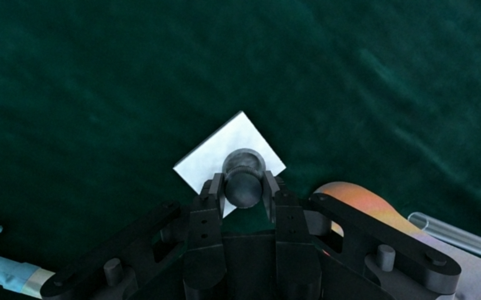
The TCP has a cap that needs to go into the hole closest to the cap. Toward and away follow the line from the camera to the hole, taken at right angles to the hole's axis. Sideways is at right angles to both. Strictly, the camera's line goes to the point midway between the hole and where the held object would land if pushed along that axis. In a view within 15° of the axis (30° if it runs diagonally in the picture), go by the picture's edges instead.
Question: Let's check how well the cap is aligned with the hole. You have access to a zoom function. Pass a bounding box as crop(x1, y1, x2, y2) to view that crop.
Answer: crop(210, 130, 310, 230)
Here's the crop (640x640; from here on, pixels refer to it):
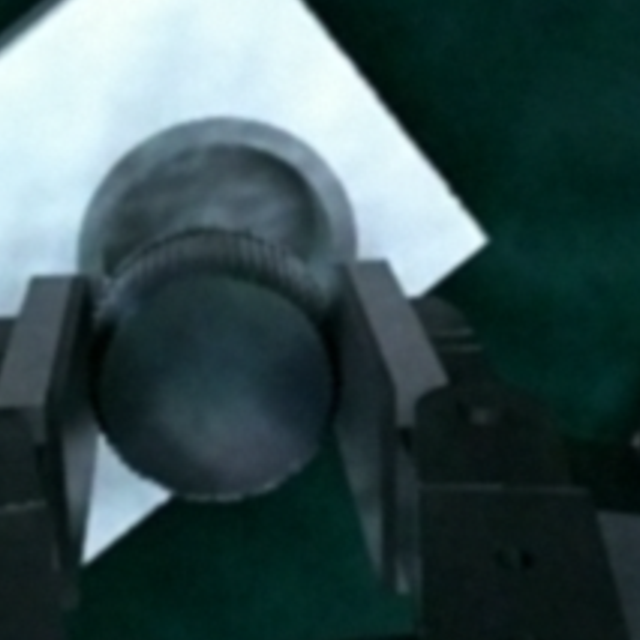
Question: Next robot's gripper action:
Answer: Tilt the cap's back end 6 degrees to the right and 4 degrees away from the viewer, pivoting on its leading end. Shift the cap 0.0052 m to the right and 0.0058 m toward the viewer. Then push it straight in.
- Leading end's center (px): x=211, y=336
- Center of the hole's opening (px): x=219, y=255
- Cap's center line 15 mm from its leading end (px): x=215, y=382
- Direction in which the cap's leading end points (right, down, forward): [-0.02, -0.20, 0.98]
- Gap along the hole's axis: 0.0098 m
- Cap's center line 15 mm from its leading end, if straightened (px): x=231, y=384
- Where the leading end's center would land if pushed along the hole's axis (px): x=200, y=308
